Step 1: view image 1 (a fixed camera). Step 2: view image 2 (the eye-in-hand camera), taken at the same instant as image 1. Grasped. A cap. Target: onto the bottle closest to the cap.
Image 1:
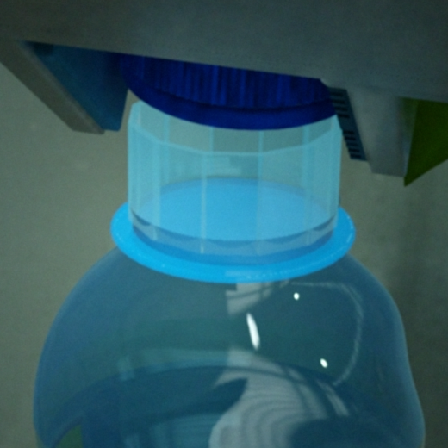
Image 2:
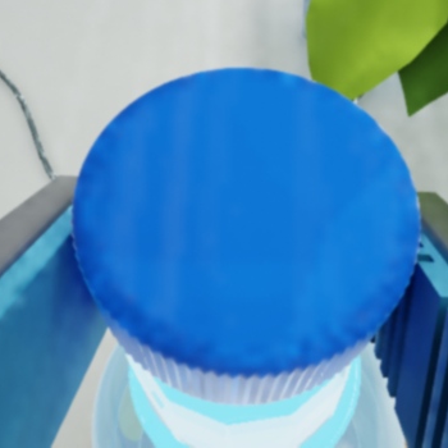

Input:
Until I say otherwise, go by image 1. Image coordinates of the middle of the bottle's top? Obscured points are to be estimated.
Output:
(234, 116)
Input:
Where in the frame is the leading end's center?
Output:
(241, 75)
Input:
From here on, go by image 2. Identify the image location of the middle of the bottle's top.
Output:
(240, 308)
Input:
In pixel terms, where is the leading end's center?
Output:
(240, 261)
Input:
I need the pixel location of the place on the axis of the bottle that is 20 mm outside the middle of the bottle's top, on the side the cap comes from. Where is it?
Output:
(236, 236)
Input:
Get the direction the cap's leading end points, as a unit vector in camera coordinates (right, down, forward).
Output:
[-0.02, 0.51, 0.86]
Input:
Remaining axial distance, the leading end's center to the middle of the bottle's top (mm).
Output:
5.5 mm
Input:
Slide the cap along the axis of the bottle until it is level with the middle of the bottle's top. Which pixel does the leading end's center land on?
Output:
(241, 279)
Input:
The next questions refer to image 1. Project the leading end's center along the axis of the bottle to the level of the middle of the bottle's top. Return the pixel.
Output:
(240, 106)
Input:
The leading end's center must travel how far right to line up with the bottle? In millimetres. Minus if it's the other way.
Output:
-1.0
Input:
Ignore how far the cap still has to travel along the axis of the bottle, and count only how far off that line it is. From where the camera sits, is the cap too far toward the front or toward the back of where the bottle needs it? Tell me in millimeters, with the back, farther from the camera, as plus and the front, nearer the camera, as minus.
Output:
+4.9 mm
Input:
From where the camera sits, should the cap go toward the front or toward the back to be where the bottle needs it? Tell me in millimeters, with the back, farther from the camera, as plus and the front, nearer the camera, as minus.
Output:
-4.9 mm
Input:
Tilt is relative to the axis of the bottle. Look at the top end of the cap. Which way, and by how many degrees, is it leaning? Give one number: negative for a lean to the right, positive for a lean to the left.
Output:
-2°
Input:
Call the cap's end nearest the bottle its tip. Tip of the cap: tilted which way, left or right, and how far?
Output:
2° to the left
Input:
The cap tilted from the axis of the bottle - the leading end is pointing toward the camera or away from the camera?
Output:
away
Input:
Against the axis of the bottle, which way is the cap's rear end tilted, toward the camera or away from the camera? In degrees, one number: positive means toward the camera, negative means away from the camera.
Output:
7
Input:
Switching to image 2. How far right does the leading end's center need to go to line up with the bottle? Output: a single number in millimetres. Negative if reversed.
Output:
-0.4
